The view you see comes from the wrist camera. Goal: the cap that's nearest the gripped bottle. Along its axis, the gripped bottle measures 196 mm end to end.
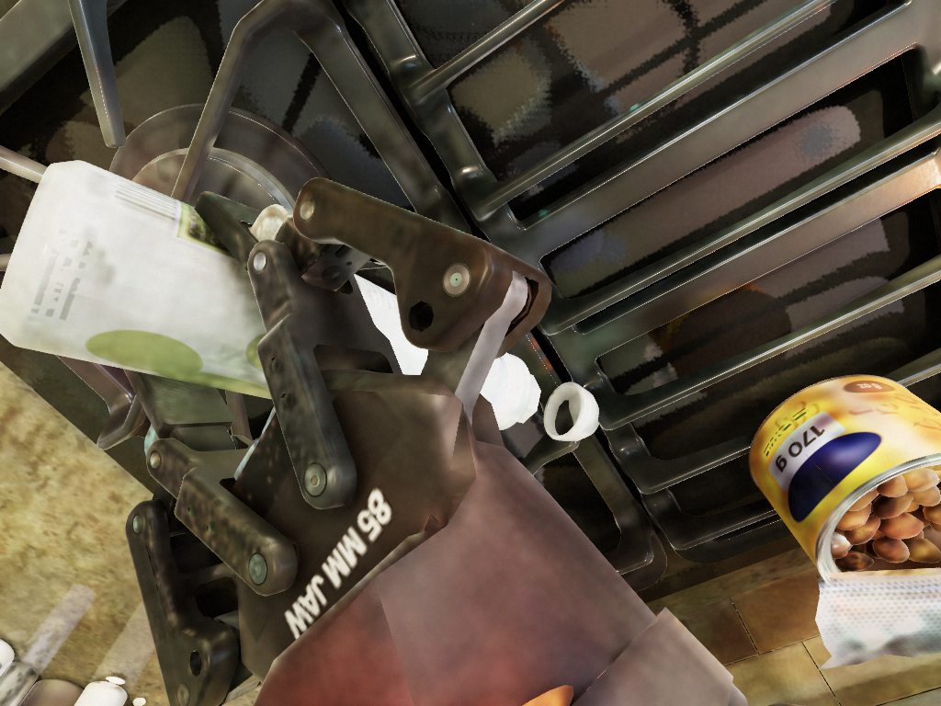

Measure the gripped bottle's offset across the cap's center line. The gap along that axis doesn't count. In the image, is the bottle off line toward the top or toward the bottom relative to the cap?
Toward the bottom

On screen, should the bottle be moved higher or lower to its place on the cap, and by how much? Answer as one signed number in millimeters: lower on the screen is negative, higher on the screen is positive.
+2 mm
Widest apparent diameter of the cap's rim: 52 px
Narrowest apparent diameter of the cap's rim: 33 px
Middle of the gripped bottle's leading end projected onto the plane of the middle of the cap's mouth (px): (561, 412)
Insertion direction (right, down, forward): [0.83, 0.33, 0.45]
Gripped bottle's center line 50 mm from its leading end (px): (445, 375)
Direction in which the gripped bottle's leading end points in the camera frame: [0.73, 0.26, 0.63]

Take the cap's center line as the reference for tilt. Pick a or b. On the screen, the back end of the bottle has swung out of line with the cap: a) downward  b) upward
a

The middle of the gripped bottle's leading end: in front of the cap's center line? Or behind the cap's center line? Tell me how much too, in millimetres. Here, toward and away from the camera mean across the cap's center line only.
0 mm
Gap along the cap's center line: 27 mm
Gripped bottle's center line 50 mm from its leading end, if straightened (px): (435, 366)
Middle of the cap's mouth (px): (562, 410)
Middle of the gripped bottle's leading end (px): (520, 398)
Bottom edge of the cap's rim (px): (553, 434)

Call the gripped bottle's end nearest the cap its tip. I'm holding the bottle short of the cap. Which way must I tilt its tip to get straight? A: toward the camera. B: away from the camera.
A
